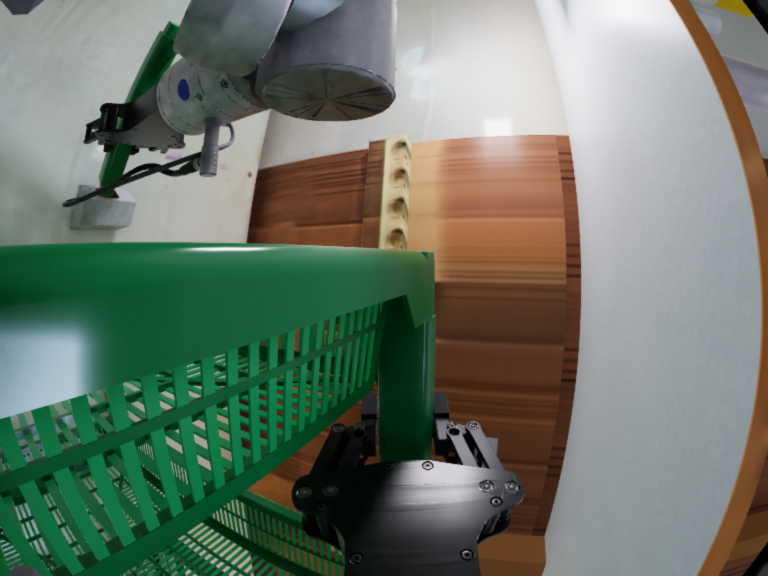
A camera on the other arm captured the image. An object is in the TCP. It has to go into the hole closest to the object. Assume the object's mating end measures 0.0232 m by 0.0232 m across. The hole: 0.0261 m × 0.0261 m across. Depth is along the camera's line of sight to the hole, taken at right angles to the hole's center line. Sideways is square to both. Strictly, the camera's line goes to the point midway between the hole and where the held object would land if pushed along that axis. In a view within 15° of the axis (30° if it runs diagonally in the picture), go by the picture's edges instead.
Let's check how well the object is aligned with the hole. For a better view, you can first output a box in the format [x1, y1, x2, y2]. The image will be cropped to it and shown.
[50, 130, 160, 240]
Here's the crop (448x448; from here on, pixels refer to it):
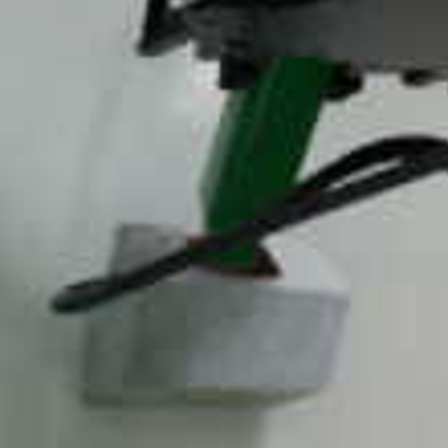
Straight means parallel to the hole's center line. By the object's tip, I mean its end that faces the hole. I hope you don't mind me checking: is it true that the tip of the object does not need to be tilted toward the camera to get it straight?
No
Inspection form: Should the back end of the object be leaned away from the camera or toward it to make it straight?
The back end should be leaned 14° away from the camera.
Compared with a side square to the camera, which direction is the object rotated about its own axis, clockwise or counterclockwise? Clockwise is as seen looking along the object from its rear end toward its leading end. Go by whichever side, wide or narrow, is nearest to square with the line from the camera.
counterclockwise
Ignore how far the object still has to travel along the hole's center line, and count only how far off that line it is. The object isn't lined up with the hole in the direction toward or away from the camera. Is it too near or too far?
Too near
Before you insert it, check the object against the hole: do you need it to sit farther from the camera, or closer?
Farther
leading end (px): [227, 251]
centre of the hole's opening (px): [232, 256]
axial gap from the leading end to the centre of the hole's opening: 0.52 cm
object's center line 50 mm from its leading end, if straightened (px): [280, 73]
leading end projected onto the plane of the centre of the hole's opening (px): [222, 269]
